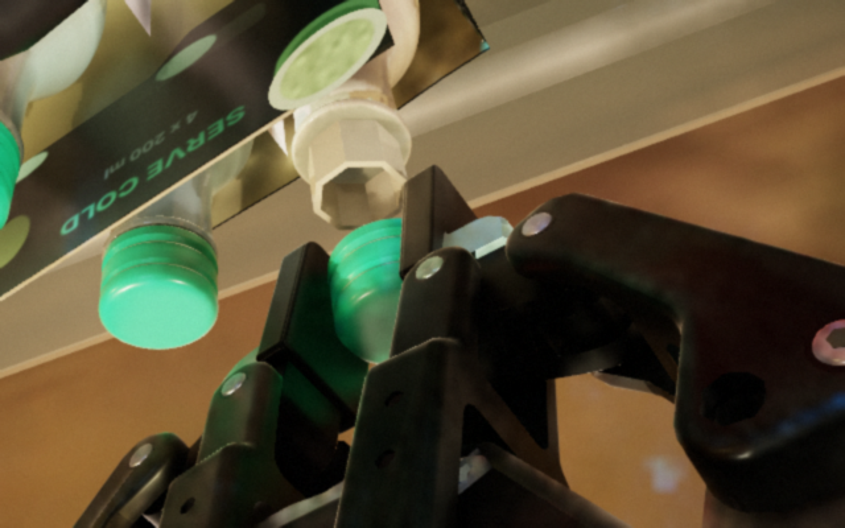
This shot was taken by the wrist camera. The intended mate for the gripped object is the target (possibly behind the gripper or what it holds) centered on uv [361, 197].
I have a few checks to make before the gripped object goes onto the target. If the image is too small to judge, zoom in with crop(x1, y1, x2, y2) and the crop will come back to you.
crop(290, 130, 520, 360)
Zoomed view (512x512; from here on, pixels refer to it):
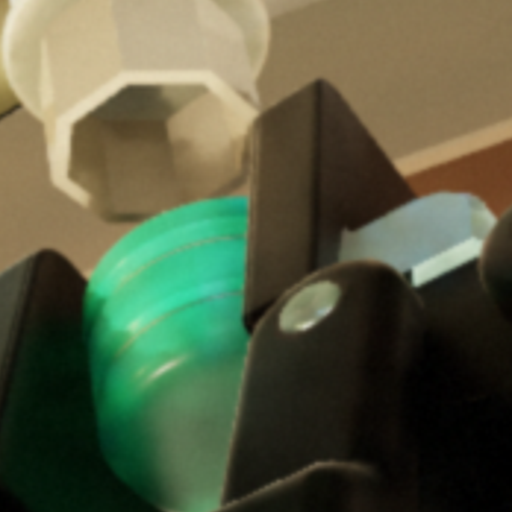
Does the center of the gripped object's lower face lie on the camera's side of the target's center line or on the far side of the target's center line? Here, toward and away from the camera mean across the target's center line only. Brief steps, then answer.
Leading end at (222, 299), target at (157, 149)
Gap along the axis ≈ 14.0 mm
Pushed straight on, it lands at (200, 192)
Its miss has a component of 49.9 px away from the camera
Scale that way ≈ 7.63 px/mm
Offset = 49.9 / 7.63 = 6.5 mm
Answer: Far side
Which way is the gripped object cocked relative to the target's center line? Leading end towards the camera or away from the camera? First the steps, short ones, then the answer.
If it were straight, the gripped object would be seen about 48° from end-on
It's seen about 46° from end-on
Its rear end leans 48 - 46 = 2° towards the camera, so its leading end points away from the camera
Answer: Away
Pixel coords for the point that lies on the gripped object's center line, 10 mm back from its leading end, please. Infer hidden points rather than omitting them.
(239, 379)
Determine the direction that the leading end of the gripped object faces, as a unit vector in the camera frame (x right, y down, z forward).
[-0.17, -0.70, 0.69]
